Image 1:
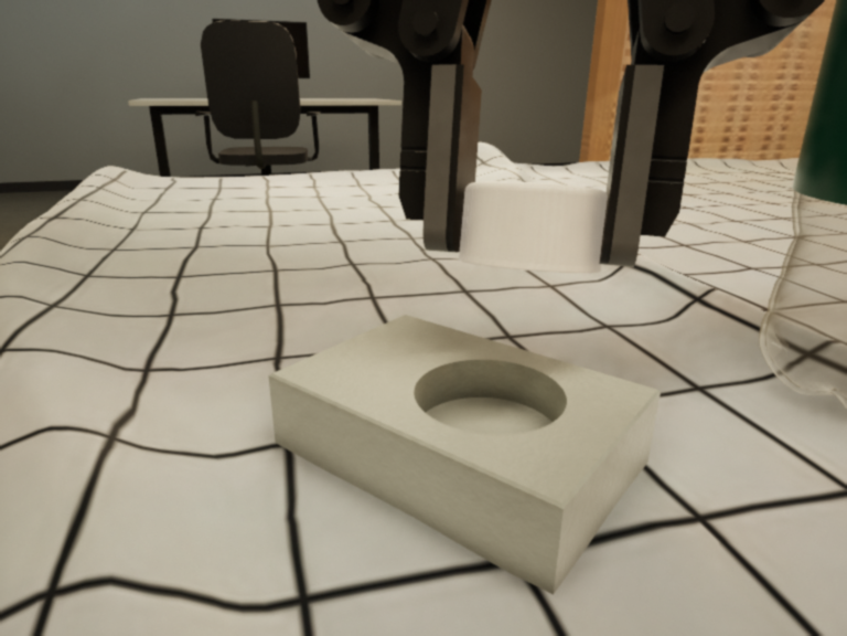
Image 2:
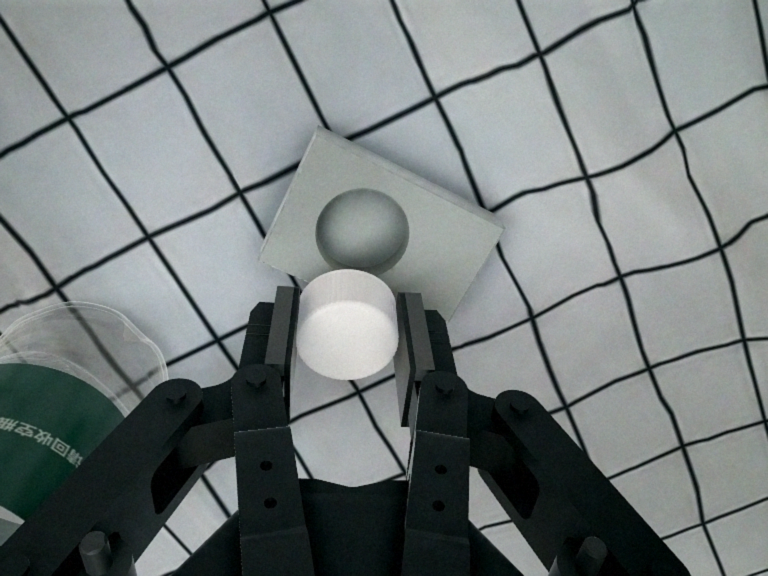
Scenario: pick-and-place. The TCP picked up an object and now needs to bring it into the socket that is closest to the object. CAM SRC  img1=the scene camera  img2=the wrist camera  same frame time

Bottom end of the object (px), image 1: [528, 265]
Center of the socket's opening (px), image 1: [489, 392]
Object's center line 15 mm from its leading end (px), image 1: [534, 196]
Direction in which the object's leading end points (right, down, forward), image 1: [-0.07, 0.98, 0.17]
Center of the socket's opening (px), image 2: [362, 234]
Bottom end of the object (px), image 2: [347, 309]
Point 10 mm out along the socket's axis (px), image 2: [363, 244]
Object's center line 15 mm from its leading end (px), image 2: [347, 340]
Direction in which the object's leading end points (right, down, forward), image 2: [-0.05, -0.58, 0.81]
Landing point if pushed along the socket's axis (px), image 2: [345, 281]
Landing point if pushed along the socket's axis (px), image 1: [520, 360]
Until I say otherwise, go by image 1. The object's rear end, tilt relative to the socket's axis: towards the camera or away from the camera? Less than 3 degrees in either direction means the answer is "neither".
Away
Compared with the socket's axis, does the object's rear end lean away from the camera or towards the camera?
Away
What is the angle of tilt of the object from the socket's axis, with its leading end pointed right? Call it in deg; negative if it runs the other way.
-2
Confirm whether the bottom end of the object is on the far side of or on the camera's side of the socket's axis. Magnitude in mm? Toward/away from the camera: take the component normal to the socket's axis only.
Far side, 17.0 mm
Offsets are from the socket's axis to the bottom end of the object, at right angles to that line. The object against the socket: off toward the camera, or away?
away
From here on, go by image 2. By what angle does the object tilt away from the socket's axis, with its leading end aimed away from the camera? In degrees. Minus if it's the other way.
-12
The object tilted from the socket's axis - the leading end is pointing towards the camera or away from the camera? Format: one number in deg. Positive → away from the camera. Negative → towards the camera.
-12
